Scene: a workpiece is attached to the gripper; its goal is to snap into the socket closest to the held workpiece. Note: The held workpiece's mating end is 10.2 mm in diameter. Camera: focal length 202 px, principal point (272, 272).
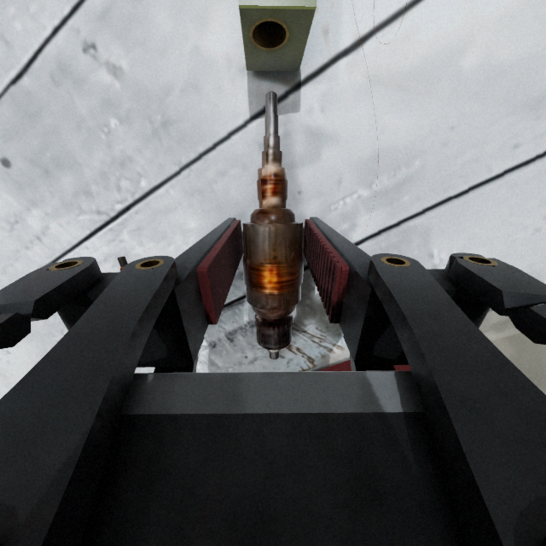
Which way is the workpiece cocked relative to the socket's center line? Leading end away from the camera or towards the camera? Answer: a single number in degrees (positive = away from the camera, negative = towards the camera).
1
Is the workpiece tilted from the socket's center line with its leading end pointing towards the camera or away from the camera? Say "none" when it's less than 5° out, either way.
none
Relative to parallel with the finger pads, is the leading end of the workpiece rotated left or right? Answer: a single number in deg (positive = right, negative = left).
0
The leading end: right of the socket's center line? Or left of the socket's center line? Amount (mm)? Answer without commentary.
0 mm
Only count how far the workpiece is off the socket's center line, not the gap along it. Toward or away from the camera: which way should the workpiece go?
Toward the camera
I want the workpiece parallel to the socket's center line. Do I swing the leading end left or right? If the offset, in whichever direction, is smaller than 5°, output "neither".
neither
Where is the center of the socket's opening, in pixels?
(269, 35)
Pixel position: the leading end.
(271, 93)
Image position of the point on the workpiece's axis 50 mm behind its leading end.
(272, 204)
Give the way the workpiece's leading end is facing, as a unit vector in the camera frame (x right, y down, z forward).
[-0.01, -0.96, -0.30]
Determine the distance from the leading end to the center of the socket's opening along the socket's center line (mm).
17 mm
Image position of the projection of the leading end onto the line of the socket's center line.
(270, 86)
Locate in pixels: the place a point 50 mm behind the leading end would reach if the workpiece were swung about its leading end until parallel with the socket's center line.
(273, 204)
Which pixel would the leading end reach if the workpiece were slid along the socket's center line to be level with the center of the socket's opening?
(270, 47)
